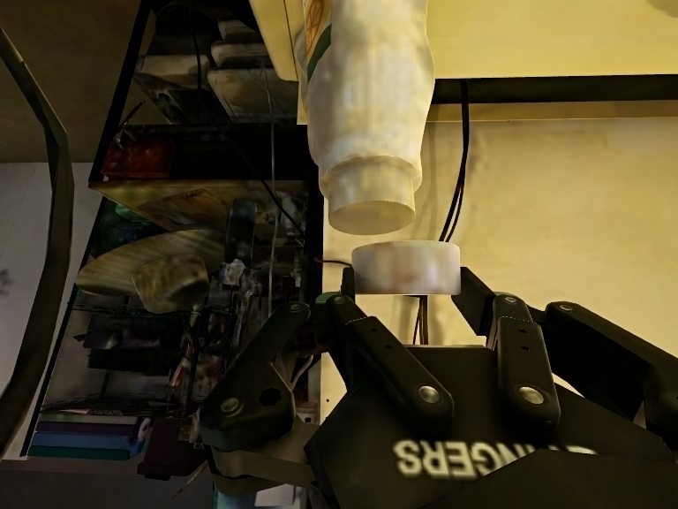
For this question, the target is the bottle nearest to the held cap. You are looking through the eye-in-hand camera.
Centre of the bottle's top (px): (371, 220)
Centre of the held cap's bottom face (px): (403, 249)
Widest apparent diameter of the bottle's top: 86 px
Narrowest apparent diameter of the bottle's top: 34 px
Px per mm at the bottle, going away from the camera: 0.6
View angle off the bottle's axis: 67.1°
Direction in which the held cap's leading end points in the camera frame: [0.00, -0.99, 0.15]
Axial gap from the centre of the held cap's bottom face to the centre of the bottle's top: 21.9 mm
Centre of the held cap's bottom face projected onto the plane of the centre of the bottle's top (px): (400, 216)
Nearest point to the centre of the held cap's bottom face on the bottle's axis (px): (372, 253)

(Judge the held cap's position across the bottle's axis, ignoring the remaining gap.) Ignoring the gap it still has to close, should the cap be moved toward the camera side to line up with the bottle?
No

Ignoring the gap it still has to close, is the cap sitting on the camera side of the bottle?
Yes

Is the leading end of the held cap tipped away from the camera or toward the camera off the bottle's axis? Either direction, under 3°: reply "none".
Toward

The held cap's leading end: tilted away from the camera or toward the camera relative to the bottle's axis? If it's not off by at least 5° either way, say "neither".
Toward

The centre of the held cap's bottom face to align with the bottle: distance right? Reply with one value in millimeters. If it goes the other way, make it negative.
-18.2

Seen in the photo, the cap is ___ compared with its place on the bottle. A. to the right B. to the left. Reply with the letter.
A
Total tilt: 7.5°
